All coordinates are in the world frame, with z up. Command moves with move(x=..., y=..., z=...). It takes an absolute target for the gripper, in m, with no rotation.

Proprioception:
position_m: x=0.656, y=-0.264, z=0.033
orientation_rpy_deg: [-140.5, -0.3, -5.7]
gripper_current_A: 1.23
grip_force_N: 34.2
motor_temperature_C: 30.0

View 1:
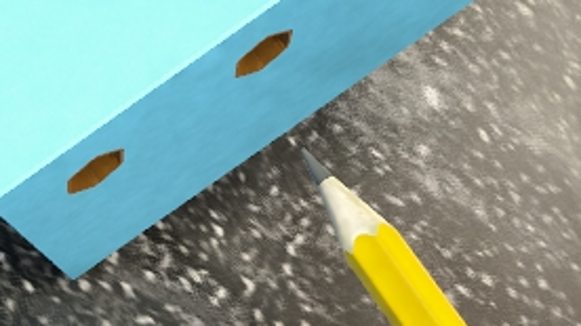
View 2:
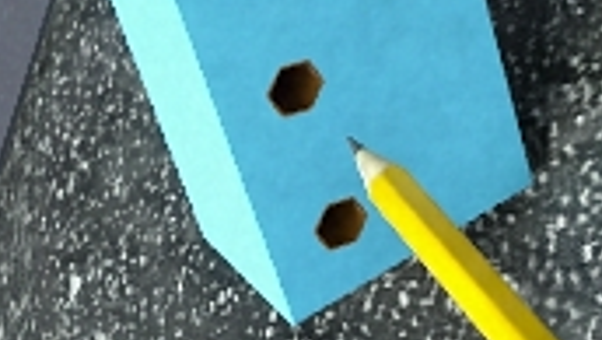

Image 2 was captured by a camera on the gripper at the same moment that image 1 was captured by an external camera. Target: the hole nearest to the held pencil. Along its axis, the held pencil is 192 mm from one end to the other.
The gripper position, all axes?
x=0.656, y=-0.264, z=0.033
